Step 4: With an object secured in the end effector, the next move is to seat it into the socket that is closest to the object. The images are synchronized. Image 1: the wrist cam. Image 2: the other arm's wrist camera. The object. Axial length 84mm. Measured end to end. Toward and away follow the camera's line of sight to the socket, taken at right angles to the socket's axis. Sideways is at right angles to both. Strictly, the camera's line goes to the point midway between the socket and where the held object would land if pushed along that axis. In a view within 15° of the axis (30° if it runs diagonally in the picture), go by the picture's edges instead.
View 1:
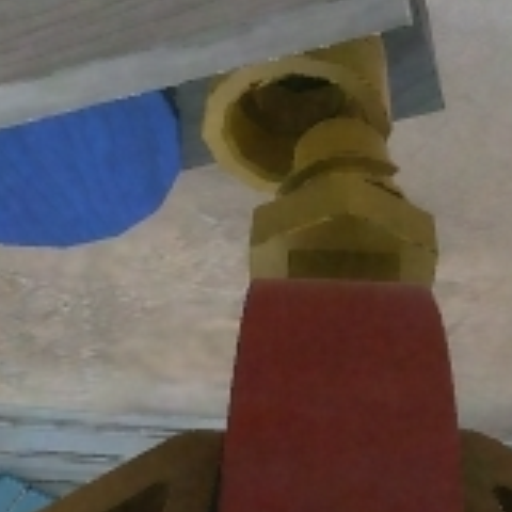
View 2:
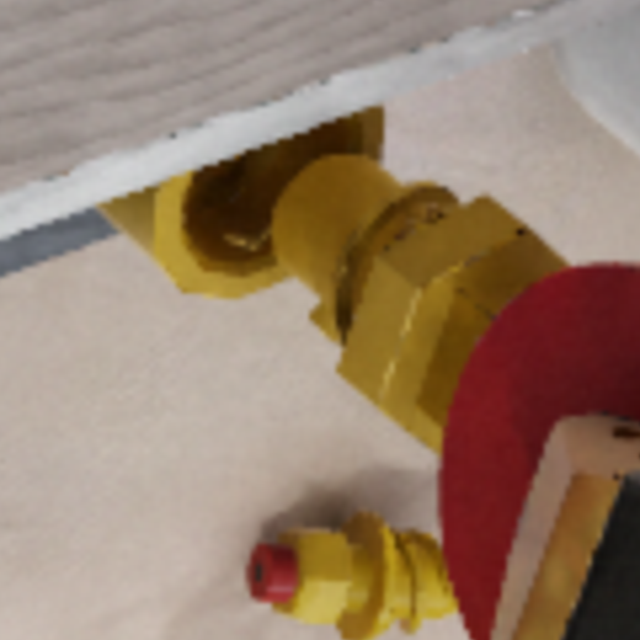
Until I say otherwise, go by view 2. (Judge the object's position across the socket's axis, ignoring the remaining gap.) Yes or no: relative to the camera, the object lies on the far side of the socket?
Yes

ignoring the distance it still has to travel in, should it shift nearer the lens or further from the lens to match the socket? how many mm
nearer the lens, 8 mm

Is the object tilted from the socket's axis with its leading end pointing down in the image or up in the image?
down

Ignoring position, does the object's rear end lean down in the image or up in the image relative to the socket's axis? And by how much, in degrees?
up, 2°

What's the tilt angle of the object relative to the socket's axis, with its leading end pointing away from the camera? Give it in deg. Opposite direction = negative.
3

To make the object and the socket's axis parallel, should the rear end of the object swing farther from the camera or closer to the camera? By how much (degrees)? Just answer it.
farther, 3°
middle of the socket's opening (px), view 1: [296, 132]
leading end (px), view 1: [342, 150]
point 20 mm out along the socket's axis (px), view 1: [292, 226]
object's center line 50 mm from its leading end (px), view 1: [340, 431]
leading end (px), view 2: [321, 207]
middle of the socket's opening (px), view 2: [272, 183]
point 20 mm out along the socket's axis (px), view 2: [384, 287]
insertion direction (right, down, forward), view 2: [-0.65, -0.57, 0.51]
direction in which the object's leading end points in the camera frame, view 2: [-0.65, -0.53, 0.54]
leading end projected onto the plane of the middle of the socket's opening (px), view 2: [316, 203]
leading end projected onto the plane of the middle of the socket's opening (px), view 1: [342, 147]
